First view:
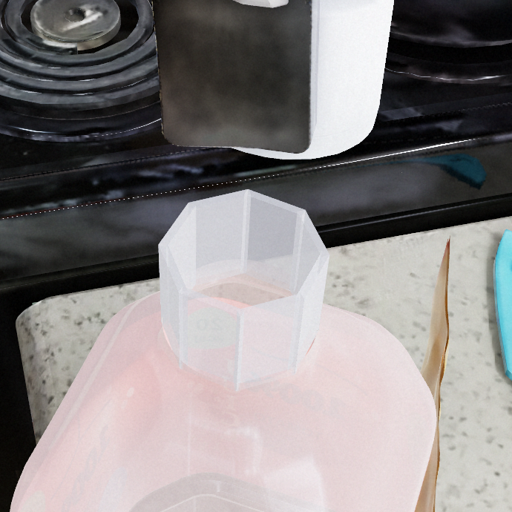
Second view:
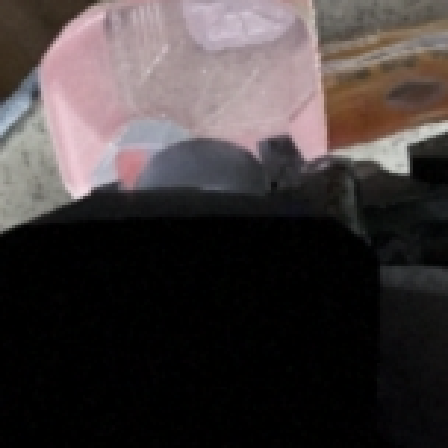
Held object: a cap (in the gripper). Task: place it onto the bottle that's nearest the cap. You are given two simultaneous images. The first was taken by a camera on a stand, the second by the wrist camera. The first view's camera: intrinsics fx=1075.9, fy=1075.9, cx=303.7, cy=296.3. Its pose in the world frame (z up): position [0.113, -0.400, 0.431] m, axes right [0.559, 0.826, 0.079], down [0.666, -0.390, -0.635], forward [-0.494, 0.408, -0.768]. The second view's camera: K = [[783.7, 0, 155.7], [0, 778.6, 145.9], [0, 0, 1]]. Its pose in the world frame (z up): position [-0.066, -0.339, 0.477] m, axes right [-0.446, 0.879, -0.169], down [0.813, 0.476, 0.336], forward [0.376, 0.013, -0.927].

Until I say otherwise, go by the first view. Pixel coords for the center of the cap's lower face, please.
(275,99)

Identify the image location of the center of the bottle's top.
(244,249)

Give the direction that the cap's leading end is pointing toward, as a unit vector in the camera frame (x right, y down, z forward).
[-0.15, 0.73, 0.67]

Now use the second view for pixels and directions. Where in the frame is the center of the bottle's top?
(143,192)

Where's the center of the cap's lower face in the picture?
(203,206)

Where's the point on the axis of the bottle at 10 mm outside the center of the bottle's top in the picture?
(135,209)

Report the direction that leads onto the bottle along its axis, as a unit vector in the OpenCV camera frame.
[0.17, -0.34, 0.93]

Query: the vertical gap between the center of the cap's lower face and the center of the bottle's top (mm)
16.9 mm

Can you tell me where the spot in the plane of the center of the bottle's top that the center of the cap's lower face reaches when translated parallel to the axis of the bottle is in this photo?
(211,177)

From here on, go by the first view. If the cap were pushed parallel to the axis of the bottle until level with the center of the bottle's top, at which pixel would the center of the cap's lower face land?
(269,176)

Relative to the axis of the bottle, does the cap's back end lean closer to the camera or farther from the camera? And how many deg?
farther, 8°

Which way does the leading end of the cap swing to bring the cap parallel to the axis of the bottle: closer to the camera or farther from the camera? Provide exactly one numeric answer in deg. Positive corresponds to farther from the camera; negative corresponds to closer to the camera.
8

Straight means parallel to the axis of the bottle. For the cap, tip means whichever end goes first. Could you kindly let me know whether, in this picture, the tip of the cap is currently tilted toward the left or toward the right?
The tip is tilted toward the left.

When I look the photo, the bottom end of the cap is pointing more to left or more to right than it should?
left

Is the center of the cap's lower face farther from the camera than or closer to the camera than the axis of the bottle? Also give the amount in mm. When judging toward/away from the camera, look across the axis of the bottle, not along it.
farther, 17.2 mm

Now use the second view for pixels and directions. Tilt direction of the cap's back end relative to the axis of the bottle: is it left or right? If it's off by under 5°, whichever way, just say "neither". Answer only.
right

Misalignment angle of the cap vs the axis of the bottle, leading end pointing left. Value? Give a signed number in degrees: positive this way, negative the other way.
9

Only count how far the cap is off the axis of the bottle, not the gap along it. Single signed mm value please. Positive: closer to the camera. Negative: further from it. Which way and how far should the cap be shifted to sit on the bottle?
-10.2

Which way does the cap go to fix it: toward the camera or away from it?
Away from the camera, 10.2 mm.
